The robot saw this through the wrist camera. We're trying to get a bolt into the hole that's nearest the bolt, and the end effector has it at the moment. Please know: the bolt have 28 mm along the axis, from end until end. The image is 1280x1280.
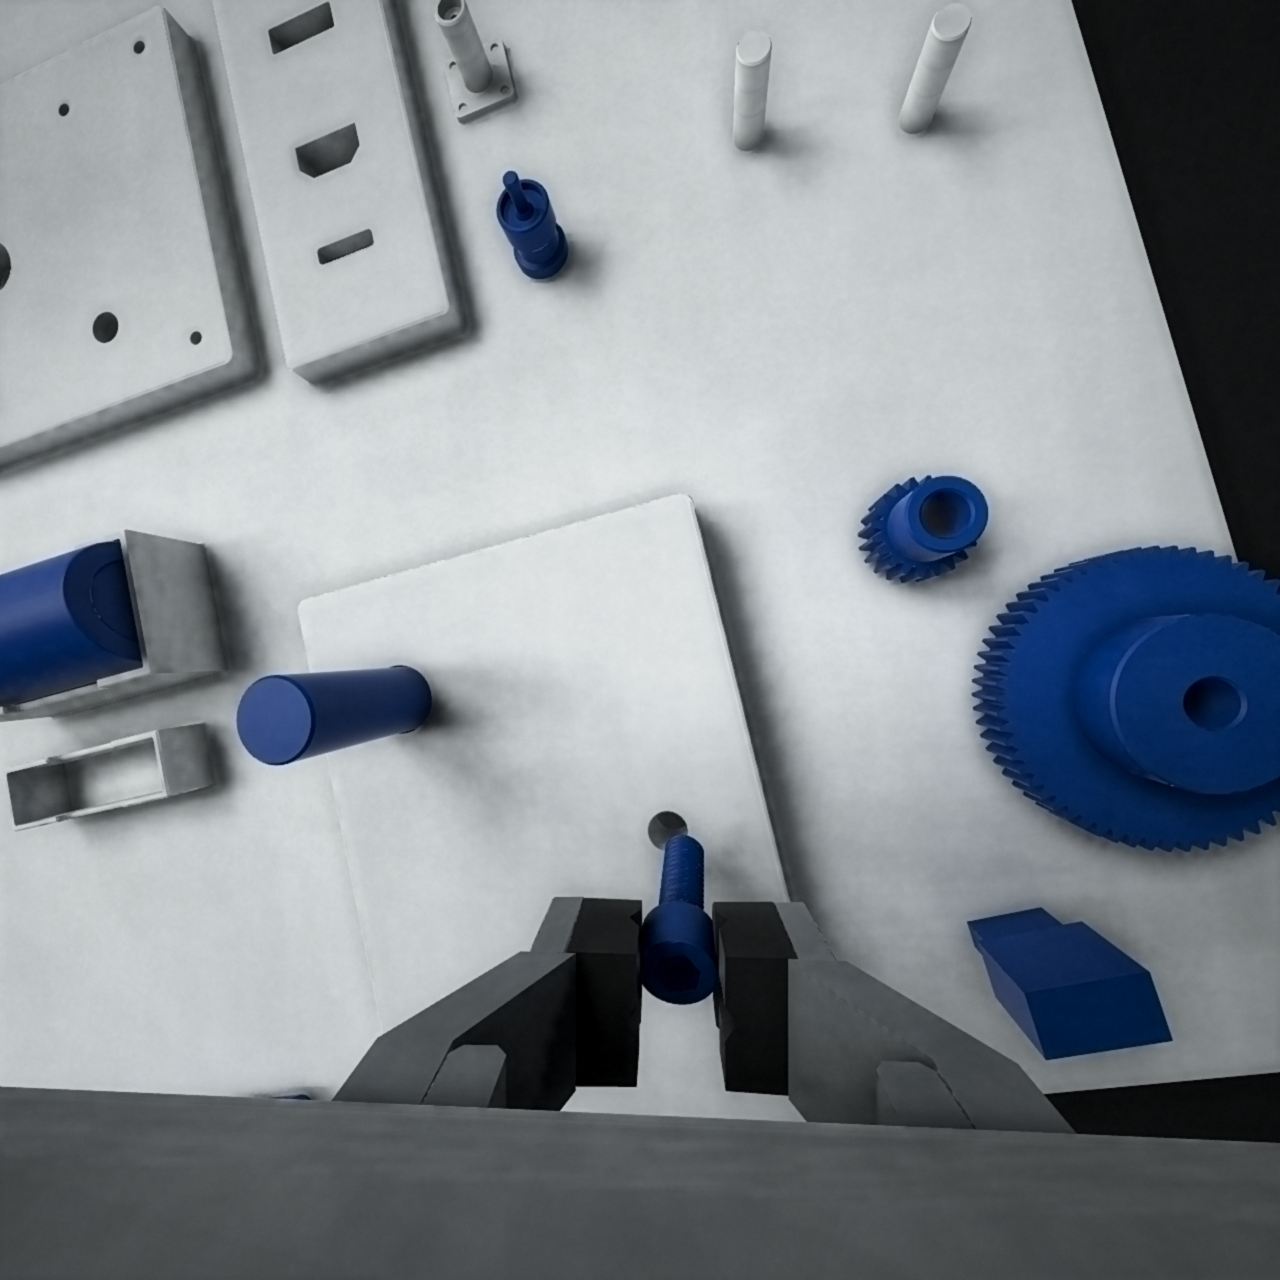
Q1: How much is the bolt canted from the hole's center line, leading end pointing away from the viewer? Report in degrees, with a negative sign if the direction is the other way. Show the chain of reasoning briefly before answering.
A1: If it were straight, the bolt would be seen about 23° from end-on
It's seen about 38° from end-on
Its back end leans 38 - 23 = 15° away from the viewer, so its leading end points toward the viewer
Answer: -15

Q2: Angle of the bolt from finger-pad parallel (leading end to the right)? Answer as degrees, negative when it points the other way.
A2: 5

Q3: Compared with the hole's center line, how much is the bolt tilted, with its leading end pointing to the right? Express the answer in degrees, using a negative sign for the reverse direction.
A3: -4

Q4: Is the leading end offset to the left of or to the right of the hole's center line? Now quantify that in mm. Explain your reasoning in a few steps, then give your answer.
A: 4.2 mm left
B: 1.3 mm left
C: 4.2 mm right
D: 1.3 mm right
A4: Leading end at [684, 850], hole at [668, 831]
Gap along the axis ≈ 9.2 mm
Pushed straight in, it lands at [686, 833]
Its miss has a component of 18.8 px to the right
Scale that way ≈ 4.46 px/mm
Offset = 18.8 / 4.46 = 4.2 mm
Answer: C

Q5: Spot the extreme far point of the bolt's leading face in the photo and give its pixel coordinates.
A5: [680, 866]

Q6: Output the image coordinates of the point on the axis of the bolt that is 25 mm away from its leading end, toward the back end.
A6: [678, 955]

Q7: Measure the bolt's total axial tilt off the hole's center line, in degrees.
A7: 16 degrees

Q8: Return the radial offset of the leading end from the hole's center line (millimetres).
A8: 4.3 mm
